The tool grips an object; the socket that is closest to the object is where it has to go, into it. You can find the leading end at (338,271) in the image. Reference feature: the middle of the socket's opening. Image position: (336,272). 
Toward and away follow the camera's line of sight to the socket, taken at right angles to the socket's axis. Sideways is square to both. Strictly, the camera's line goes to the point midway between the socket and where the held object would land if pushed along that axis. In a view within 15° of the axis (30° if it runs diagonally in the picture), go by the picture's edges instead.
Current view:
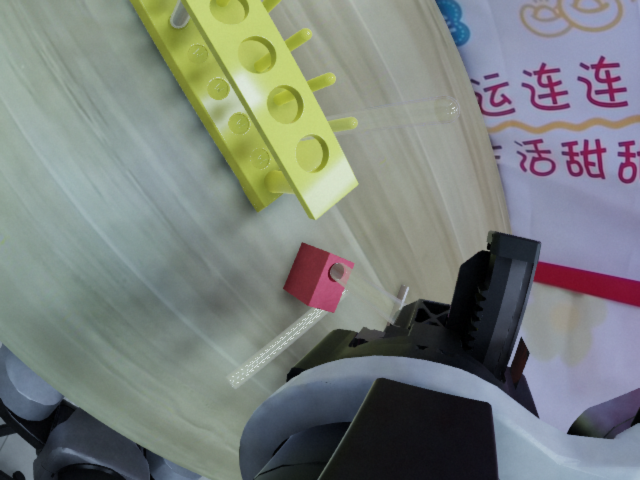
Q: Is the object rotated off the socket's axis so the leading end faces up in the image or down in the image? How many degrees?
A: up, 5°
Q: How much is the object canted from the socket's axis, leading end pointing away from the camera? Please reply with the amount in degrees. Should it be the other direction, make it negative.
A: +14
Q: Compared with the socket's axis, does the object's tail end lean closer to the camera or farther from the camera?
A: closer
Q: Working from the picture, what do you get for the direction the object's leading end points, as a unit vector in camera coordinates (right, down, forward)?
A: [-0.31, -0.17, 0.94]
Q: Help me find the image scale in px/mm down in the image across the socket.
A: 1.2
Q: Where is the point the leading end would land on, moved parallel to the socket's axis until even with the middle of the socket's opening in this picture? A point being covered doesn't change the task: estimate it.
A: (336,270)
